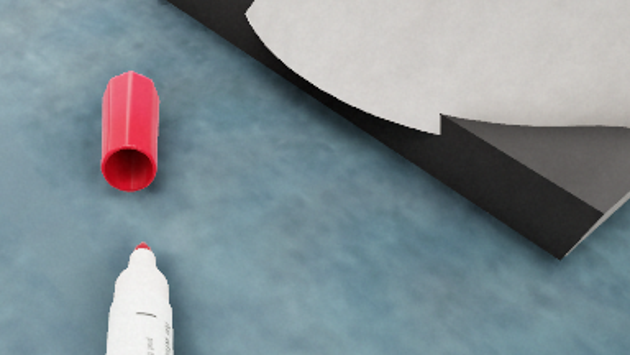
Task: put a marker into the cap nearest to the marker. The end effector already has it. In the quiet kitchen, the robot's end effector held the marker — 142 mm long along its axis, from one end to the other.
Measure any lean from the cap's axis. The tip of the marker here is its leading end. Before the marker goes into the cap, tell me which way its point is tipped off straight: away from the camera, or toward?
Away

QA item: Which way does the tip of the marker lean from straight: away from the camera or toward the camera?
The tip leans 9° away from the camera.

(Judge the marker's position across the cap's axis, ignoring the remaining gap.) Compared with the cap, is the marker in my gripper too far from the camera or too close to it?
It's too far from the camera.

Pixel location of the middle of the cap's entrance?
(128, 169)

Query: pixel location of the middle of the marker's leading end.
(143, 244)

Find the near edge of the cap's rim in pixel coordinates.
(129, 148)

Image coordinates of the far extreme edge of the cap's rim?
(128, 189)

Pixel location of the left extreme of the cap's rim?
(104, 169)

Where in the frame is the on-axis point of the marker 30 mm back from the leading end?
(140, 325)

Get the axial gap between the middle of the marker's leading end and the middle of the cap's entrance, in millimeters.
24 mm

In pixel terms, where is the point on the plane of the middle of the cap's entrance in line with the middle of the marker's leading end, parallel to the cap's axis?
(143, 180)

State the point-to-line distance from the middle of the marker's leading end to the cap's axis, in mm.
5 mm
